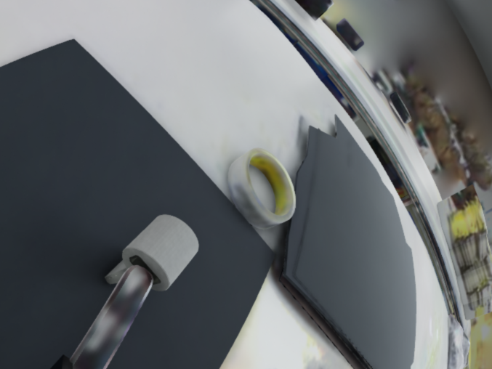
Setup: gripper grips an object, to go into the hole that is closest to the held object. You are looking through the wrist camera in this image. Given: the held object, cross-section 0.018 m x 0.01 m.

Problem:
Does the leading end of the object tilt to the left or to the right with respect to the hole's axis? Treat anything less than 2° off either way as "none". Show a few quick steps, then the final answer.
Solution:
Leading end at (143, 270)
50 mm back along its center line: (103, 338)
If it were straight, that would be at (87, 327)
The difference has a component of 19.7 px to the right
At about 1.81 px/mm, that's 19.7 / 1.81 = 10.9 mm
Its tail end leans asin(10.9 / 50) = 13° that way, so its leading end points to the left
=> Left
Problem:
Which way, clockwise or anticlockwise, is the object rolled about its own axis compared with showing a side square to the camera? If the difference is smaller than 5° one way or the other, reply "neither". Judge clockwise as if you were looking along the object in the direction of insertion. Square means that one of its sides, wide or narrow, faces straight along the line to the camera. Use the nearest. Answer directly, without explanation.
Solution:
Clockwise
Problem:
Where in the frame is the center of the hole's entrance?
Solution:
(144, 270)
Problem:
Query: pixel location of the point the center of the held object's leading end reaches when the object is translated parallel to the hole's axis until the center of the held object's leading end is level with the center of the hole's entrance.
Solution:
(144, 269)
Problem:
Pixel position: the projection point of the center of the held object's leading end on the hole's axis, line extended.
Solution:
(143, 271)
